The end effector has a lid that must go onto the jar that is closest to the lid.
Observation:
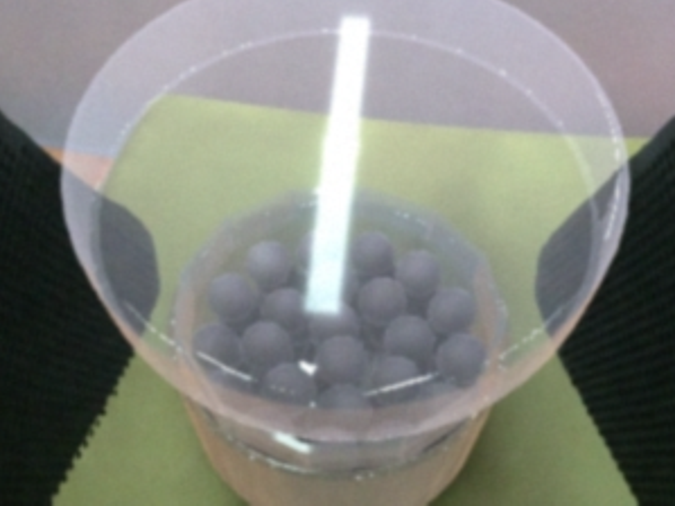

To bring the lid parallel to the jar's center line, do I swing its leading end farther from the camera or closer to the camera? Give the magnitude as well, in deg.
Closer, 6 deg

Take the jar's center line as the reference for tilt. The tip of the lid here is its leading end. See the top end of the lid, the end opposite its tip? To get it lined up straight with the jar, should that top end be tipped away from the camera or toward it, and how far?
Away from the camera, 6 degrees.

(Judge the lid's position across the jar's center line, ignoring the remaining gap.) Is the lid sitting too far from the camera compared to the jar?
No

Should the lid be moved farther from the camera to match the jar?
Yes

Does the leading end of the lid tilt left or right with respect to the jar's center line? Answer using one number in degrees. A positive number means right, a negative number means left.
1
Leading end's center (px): (345, 190)
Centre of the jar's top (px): (338, 302)
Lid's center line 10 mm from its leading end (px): (345, 132)
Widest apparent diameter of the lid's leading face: 512 px
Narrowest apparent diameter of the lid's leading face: 411 px
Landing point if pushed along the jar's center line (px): (340, 338)
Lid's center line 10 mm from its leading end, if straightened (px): (347, 125)
